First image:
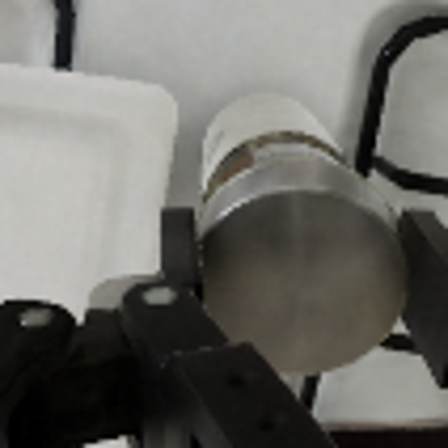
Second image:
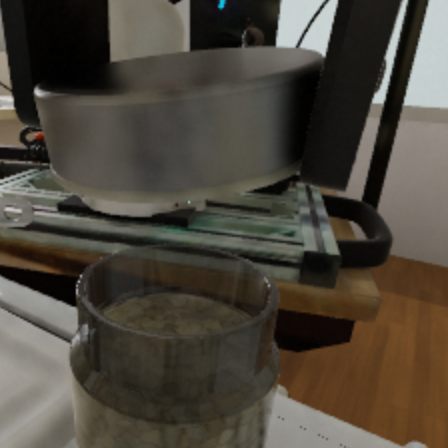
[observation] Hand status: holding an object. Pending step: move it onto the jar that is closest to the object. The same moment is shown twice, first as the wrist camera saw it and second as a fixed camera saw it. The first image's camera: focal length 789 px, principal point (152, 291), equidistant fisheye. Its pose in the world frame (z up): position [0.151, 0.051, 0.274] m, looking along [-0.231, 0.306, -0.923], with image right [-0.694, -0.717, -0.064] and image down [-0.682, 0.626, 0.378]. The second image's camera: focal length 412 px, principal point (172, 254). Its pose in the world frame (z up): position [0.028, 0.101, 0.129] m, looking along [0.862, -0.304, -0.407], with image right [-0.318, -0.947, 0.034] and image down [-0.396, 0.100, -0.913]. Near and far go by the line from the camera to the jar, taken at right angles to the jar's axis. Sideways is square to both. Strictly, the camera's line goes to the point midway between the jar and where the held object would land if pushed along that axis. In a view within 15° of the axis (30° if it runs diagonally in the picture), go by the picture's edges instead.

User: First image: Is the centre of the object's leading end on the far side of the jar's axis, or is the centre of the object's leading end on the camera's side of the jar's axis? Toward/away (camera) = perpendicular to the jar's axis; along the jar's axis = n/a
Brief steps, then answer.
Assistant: The first image: leading end at (297, 255), jar at (290, 229)
The second image: leading end at (183, 150), jar at (177, 281)
Let g be the gap along the axis, d the offset away from the first image's camera, and s the offset to the right in the first image
s ≈ -0.2 mm
In the first image it looks 5.6 mm out along the axis: 0.32 g + 0.95 d = 5.6
In the second image it looks 22.8 mm out along the axis: 0.89 g - 0.46 d - 0.02 s = 22.8
Solving: g = 24.4 mm, d = -2.3 mm
Answer: Camera's side
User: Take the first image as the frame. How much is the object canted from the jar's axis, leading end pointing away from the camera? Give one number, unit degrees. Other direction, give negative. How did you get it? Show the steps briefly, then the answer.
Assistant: Leading end at (297, 255)
10 mm back along its center line: (298, 279)
If it were straight, that would be at (302, 272)
The difference has a component of 6.3 px away from the camera
At about 4.61 px/mm, that's 6.3 / 4.61 = 1.4 mm
Its rear end leans asin(1.4 / 10) = 8° that way, so its leading end points towards the camera
Answer: -8
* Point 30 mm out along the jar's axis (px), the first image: (304, 273)
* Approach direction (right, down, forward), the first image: [0.06, -0.38, 0.92]
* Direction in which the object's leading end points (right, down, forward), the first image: [0.13, -0.53, 0.84]
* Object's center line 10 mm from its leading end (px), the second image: (177, 90)
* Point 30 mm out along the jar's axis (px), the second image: (185, 119)
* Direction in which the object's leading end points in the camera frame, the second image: [0.10, 0.85, 0.52]
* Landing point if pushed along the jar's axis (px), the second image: (177, 275)
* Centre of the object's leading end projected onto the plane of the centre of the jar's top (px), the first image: (286, 221)
